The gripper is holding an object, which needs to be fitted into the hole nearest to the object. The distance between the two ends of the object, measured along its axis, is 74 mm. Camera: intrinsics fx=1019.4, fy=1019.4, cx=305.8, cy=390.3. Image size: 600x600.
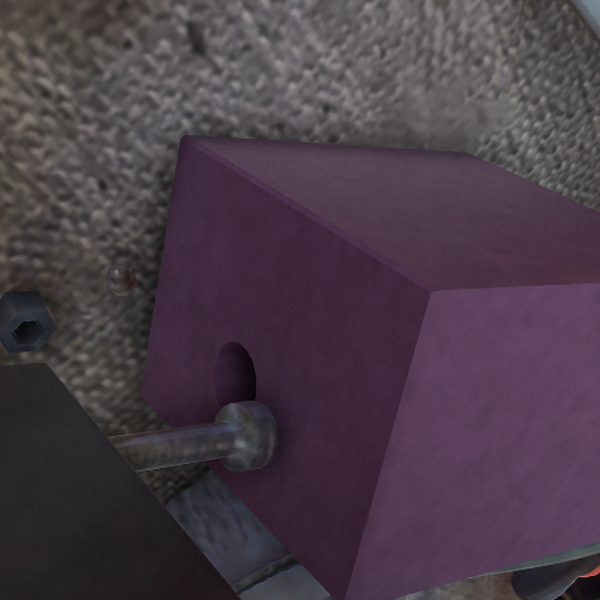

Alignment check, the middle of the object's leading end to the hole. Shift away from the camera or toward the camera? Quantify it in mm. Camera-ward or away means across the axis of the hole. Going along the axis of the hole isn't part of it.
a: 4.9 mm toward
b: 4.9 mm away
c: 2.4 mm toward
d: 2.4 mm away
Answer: b

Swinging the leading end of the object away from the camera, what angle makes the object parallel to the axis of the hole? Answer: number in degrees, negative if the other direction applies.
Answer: -8

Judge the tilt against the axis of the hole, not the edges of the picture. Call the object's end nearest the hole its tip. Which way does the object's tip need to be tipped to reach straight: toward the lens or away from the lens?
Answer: Toward the lens, by 8°.
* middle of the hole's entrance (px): (234, 382)
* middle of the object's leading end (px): (261, 433)
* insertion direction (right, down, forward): [0.80, -0.09, 0.59]

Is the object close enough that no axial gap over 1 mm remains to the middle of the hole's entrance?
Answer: yes
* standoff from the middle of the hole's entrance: 0.6 mm
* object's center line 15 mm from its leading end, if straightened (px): (130, 452)
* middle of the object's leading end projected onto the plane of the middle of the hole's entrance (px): (266, 433)
